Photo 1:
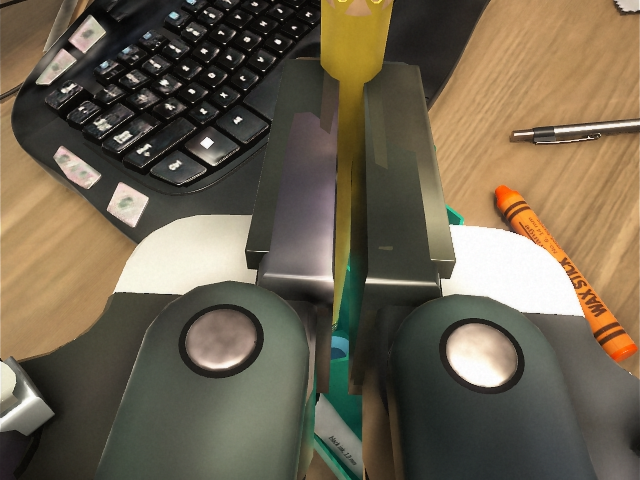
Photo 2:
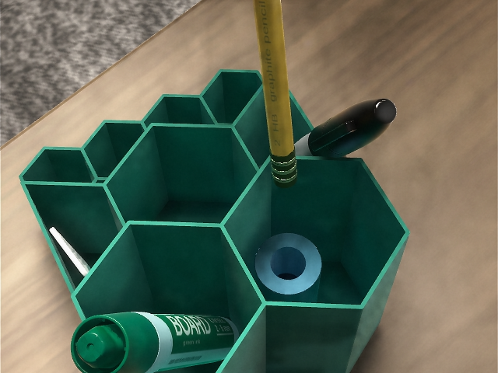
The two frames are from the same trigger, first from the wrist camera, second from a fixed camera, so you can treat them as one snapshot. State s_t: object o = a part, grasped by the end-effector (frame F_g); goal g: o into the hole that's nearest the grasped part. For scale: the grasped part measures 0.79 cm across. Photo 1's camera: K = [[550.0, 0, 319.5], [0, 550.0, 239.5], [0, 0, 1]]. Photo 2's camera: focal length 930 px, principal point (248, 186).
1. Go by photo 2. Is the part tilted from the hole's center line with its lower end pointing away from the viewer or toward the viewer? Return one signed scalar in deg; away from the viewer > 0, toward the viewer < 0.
-14
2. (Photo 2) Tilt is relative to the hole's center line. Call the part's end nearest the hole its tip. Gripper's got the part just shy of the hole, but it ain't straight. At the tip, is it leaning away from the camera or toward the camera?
Toward
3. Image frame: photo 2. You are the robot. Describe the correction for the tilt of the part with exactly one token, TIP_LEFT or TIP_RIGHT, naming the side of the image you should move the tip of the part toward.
TIP_LEFT
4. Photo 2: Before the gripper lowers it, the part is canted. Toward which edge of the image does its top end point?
Left
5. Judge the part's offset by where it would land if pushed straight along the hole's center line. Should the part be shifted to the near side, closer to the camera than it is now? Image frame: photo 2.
Yes
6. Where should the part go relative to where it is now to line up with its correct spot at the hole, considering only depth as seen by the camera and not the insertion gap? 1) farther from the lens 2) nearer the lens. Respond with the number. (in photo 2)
2
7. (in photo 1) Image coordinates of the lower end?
(326, 324)
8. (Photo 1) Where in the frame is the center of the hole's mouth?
(332, 360)
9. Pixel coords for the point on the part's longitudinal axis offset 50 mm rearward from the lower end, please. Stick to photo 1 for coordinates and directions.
(330, 287)
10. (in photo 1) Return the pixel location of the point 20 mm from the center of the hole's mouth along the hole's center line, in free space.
(328, 343)
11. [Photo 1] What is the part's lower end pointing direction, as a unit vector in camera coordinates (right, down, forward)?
[-0.01, 0.36, 0.93]
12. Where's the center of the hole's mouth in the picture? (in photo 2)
(288, 263)
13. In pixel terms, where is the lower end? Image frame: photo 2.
(285, 179)
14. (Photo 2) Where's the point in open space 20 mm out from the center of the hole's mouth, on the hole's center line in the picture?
(289, 241)
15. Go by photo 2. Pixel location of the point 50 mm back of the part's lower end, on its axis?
(272, 60)
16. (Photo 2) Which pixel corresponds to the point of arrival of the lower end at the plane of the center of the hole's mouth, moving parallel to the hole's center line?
(282, 246)
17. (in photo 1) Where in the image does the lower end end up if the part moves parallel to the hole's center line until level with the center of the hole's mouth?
(340, 373)
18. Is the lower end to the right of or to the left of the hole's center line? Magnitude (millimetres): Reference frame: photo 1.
right, 2 mm
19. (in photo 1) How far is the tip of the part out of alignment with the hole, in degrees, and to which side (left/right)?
4 degrees, left
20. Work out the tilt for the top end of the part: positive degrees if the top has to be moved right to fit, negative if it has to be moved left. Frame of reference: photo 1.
-4°
